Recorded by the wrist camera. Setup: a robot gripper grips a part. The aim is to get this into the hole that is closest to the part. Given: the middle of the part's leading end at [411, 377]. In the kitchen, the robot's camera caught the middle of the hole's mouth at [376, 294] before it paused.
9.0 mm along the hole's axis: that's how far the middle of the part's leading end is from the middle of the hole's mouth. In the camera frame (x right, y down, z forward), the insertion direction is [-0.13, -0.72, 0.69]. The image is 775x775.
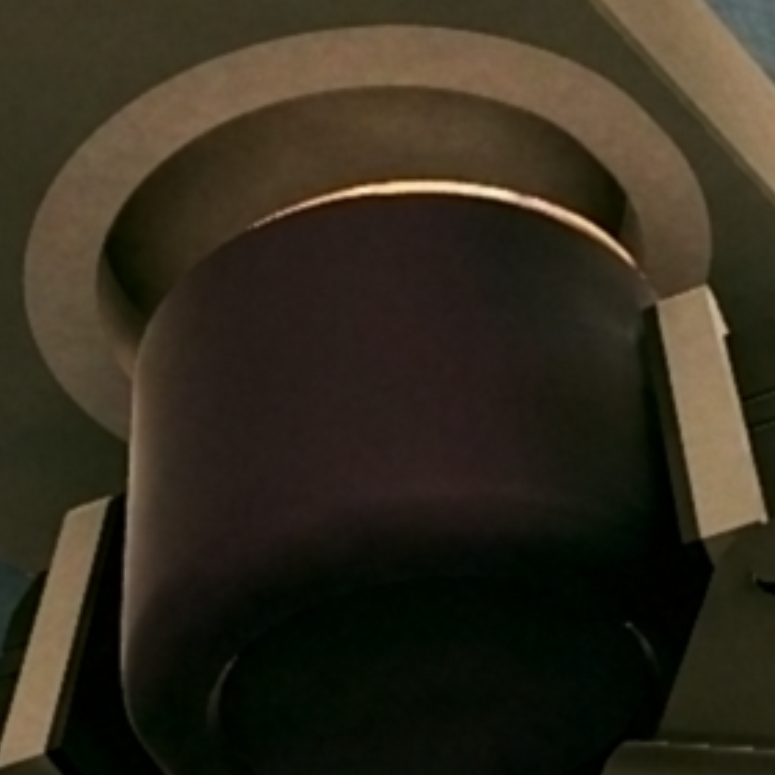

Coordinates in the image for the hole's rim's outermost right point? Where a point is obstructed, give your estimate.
[646, 262]
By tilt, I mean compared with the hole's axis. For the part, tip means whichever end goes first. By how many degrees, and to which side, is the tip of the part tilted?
2° to the right
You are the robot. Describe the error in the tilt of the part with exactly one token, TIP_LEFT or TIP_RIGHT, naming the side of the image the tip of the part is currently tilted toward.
TIP_RIGHT
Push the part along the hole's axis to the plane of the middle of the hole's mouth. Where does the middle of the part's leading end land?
[403, 317]
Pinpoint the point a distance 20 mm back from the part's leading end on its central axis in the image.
[423, 520]
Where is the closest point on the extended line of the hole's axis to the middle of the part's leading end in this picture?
[382, 355]
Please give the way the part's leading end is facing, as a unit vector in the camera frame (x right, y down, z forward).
[-0.10, -0.68, 0.73]
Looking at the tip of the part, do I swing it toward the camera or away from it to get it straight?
Toward
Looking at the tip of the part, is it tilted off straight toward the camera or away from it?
Away
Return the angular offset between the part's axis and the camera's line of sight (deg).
46
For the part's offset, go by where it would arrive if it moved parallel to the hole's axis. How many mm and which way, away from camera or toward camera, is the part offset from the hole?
4.2 mm away from the camera.
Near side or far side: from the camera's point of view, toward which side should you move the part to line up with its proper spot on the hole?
Near side
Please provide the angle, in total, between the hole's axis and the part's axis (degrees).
4
